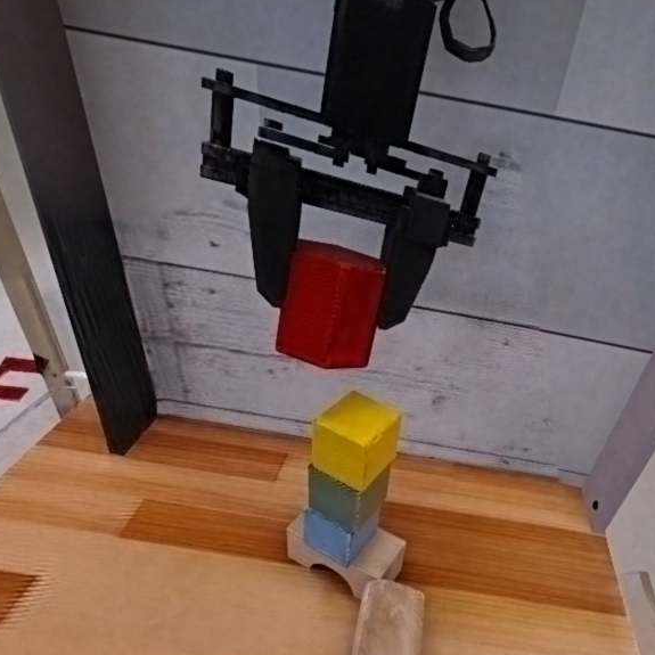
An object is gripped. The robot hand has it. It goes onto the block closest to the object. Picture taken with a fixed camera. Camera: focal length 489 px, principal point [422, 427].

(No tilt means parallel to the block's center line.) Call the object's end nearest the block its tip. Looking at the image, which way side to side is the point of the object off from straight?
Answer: Left
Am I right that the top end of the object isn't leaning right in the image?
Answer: No
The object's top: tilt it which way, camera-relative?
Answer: Toward the camera.
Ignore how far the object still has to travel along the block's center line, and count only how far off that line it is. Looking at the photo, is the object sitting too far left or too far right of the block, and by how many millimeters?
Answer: Too far left, 17.2 mm
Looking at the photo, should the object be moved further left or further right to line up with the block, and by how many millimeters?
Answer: Further right, 17.2 mm
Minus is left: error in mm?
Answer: -17.2 mm
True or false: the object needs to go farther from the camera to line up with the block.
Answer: False
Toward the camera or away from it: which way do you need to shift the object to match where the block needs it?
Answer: Toward
